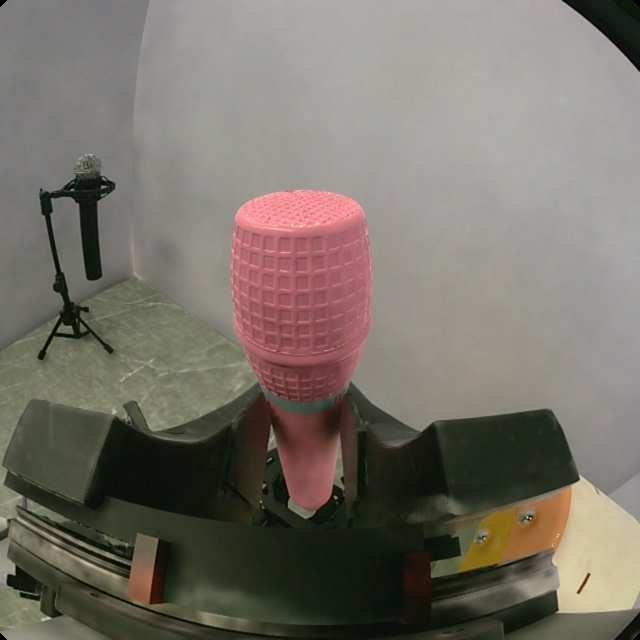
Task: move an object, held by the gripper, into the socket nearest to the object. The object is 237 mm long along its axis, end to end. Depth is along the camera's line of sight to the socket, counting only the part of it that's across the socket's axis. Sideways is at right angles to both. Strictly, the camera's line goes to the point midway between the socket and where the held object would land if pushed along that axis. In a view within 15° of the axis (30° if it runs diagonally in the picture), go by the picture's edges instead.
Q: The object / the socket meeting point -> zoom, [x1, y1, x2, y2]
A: [260, 450, 360, 550]
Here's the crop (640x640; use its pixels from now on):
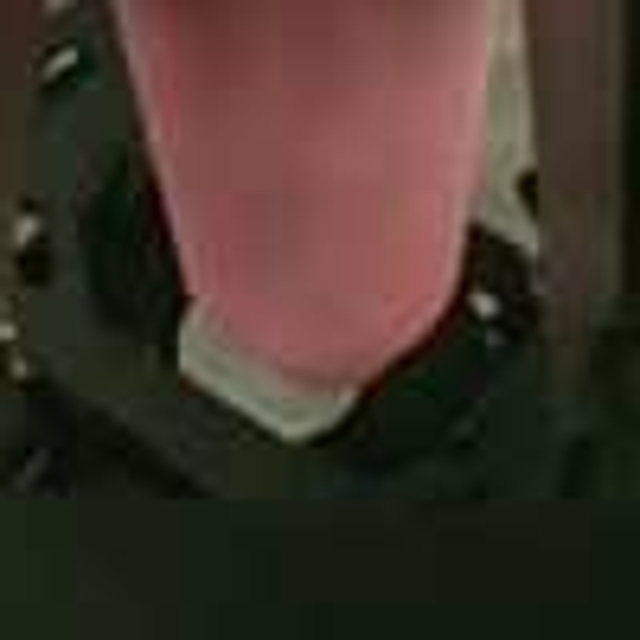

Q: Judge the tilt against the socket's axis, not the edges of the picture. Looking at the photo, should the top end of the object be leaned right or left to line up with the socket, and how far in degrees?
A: Right, 10.2°

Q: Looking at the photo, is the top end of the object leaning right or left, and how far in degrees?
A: Left, 10.2°

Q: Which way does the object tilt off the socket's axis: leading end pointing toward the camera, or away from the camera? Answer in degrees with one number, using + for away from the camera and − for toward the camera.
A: 6.2

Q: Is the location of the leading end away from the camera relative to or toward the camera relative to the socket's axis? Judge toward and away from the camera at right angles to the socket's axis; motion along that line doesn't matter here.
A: Toward
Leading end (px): (326, 338)
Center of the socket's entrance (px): (274, 347)
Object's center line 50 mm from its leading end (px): (319, 208)
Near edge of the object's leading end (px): (294, 389)
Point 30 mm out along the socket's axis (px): (313, 284)
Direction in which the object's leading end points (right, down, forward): [-0.01, 0.78, 0.63]

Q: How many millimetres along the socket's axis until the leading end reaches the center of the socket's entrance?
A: Can't tell exactly from this far: about 2 to 33 mm. A closer look would help.
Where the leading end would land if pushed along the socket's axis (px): (289, 391)
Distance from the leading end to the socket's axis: 7.2 mm
